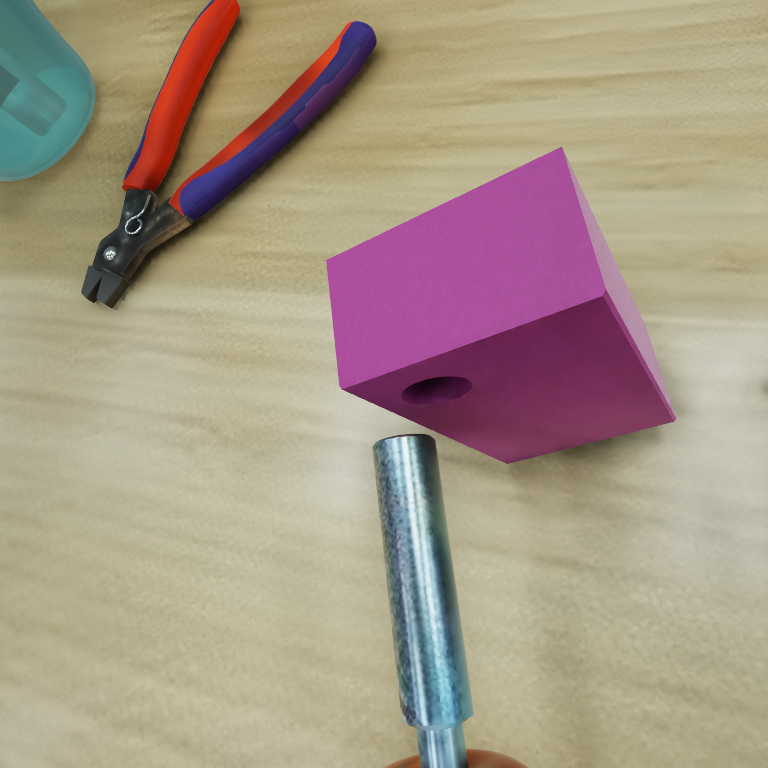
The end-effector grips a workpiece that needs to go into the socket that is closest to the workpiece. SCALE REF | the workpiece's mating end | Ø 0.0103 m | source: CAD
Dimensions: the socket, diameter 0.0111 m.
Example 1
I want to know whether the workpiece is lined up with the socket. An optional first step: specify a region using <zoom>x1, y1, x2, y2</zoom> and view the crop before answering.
<zoom>260, 340, 610, 690</zoom>
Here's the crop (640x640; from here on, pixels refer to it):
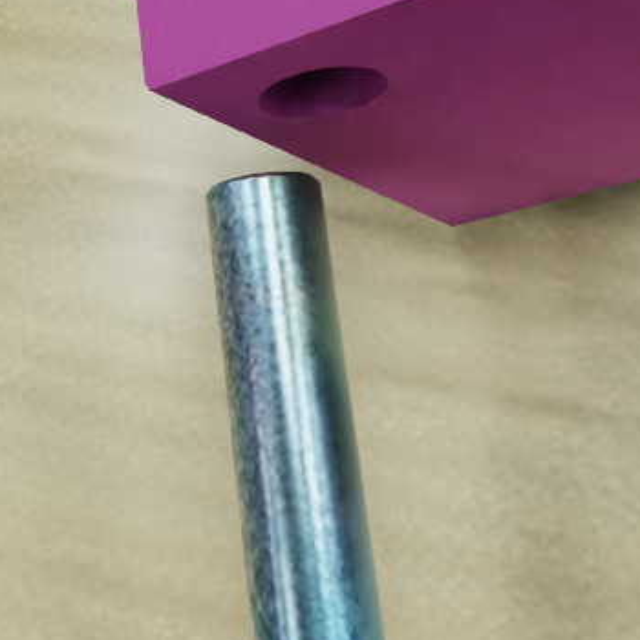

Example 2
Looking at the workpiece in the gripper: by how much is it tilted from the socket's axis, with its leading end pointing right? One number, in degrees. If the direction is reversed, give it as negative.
+1.1

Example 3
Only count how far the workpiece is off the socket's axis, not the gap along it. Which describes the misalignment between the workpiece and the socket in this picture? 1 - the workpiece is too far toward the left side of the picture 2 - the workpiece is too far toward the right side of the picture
1

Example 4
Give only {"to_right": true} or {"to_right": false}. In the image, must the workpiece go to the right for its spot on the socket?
{"to_right": true}

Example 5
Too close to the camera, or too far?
Too far.

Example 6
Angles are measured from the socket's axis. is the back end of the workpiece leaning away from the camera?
yes
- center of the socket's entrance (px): (323, 93)
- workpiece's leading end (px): (262, 184)
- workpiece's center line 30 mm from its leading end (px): (307, 548)
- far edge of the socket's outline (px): (324, 115)
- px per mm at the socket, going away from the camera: 4.2
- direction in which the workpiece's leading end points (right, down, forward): [-0.11, -0.94, 0.31]
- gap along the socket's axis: 5.3 mm
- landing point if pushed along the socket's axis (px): (254, 129)
